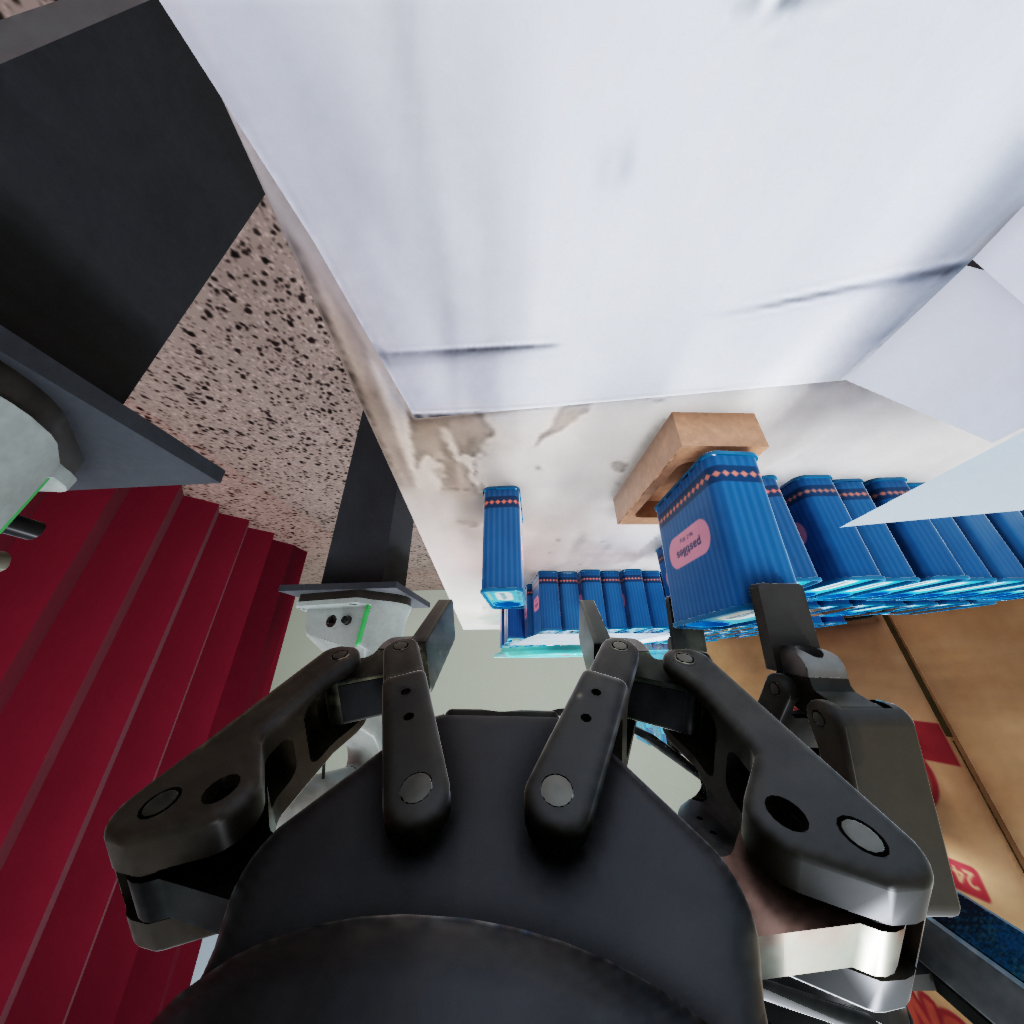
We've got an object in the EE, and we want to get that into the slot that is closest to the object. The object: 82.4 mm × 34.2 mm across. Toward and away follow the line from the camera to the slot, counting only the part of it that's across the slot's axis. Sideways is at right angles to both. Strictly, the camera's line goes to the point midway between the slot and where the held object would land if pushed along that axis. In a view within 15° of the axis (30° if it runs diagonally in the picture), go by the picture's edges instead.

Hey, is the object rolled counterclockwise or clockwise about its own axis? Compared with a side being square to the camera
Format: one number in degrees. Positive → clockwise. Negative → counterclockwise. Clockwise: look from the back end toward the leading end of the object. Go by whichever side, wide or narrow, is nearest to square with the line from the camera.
+33
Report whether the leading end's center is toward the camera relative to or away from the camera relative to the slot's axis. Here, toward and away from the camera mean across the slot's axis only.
Toward
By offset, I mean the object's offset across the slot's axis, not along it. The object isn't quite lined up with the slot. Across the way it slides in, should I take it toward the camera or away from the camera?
away
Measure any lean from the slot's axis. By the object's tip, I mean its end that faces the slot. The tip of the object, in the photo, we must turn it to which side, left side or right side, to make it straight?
left
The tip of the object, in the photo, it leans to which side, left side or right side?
right
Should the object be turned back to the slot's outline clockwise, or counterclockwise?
clockwise
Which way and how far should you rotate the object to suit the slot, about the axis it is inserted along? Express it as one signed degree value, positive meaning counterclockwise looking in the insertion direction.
-2°
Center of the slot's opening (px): (677, 493)
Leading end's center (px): (698, 485)
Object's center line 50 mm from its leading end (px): (713, 552)
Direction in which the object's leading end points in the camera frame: [0.05, -0.90, 0.43]
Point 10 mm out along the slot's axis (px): (680, 505)
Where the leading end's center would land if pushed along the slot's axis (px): (696, 480)
